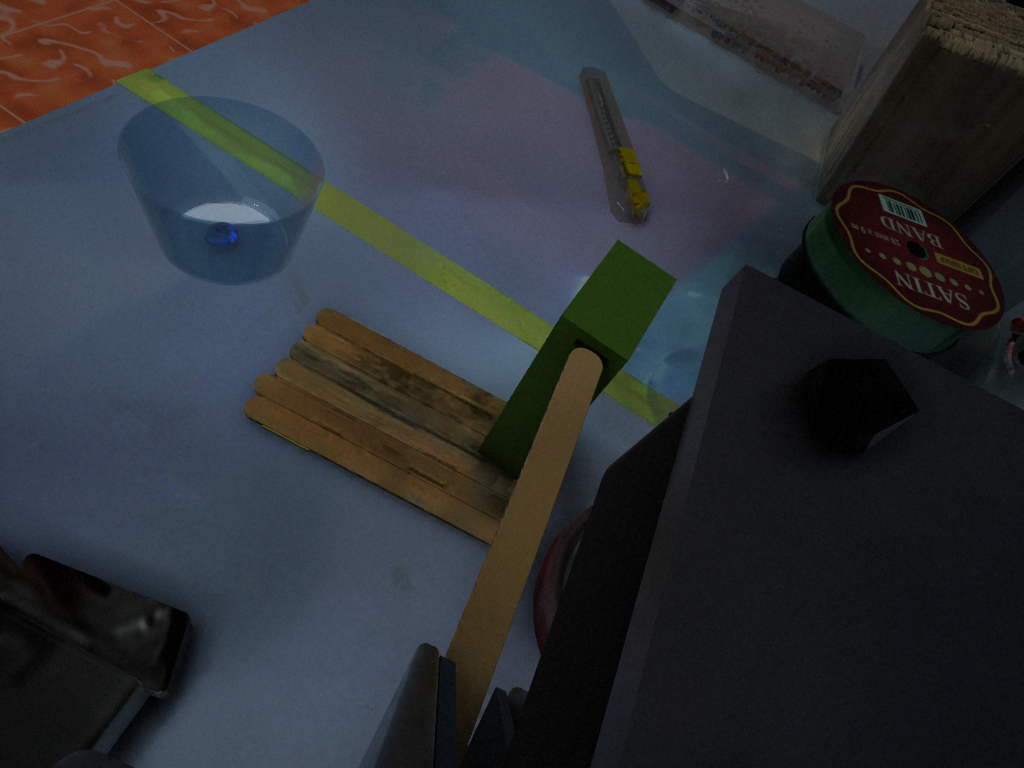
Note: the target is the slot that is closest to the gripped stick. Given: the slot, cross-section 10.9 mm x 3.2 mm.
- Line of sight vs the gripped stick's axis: 49 deg
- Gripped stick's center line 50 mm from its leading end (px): (528, 511)
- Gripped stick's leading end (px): (589, 352)
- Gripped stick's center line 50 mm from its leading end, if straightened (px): (496, 491)

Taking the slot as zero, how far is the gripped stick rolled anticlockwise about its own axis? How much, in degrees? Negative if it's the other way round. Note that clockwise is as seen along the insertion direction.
-1

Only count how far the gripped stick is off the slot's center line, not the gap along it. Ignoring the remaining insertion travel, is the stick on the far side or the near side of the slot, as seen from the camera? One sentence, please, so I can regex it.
It is on the near side.

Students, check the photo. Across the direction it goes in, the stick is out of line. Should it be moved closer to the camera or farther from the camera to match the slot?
Farther

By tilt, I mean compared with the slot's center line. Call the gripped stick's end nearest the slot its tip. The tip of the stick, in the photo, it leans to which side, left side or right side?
left

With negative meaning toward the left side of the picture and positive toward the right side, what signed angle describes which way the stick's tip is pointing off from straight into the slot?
-9°
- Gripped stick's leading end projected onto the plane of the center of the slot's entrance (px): (595, 343)

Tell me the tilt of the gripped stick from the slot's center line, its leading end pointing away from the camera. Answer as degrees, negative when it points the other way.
-1
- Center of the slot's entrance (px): (591, 352)

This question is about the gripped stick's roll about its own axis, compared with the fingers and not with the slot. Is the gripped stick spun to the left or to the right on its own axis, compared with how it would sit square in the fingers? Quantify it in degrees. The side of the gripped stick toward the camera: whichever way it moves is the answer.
Right, 2 deg
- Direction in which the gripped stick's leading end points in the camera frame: [0.34, -0.73, 0.59]
